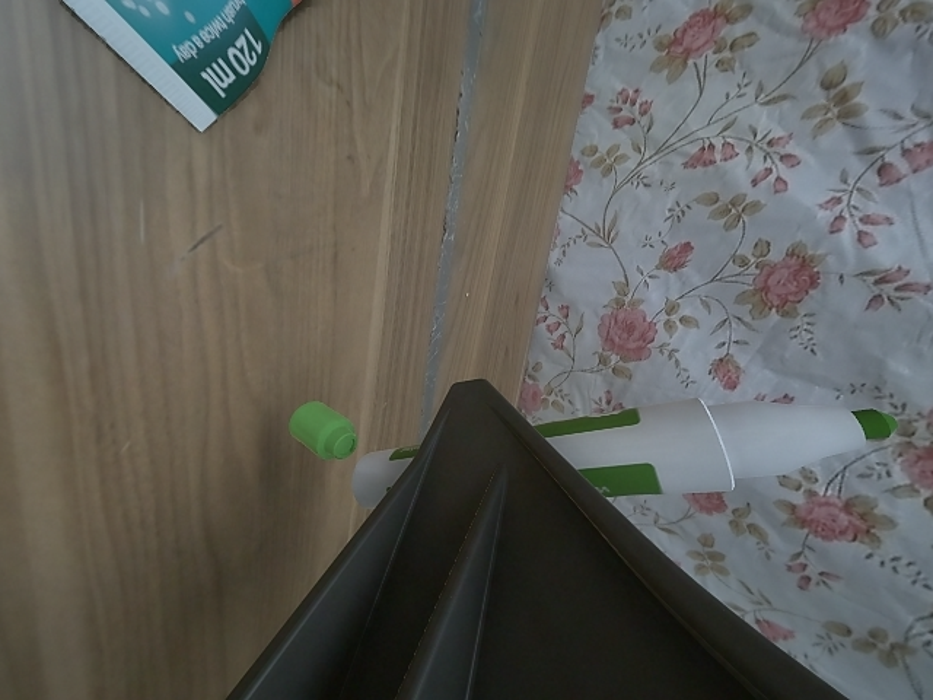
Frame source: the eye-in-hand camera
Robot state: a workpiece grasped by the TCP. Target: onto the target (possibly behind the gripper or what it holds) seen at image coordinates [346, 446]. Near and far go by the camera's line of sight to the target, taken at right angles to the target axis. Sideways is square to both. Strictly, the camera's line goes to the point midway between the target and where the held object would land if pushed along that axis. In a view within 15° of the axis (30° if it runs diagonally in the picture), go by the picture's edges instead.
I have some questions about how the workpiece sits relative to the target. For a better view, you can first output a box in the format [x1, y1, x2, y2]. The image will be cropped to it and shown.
[250, 390, 410, 550]
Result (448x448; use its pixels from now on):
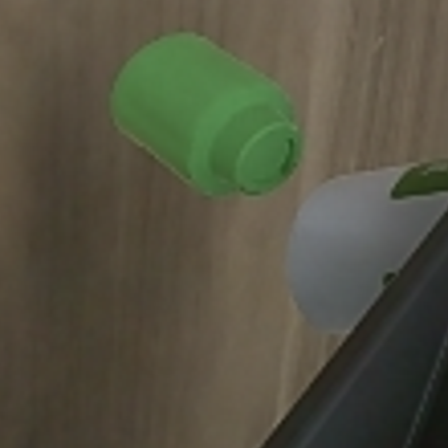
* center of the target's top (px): [272, 160]
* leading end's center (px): [342, 252]
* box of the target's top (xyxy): [236, 123, 306, 197]
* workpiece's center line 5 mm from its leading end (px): [373, 249]
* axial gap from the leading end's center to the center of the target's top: 22.6 mm
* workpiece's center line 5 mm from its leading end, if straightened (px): [369, 273]
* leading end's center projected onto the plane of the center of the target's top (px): [233, 171]
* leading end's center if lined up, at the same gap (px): [380, 237]
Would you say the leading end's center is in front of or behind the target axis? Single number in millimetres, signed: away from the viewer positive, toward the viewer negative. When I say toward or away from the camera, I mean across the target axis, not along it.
-4.4
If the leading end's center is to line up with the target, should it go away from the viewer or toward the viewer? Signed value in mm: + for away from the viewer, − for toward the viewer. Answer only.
4.4
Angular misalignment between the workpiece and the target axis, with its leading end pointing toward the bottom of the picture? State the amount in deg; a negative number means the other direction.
27
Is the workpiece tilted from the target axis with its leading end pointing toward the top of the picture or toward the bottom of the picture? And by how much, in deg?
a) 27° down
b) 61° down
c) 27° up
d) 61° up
a
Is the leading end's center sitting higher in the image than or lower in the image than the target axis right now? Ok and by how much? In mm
3.8 mm lower
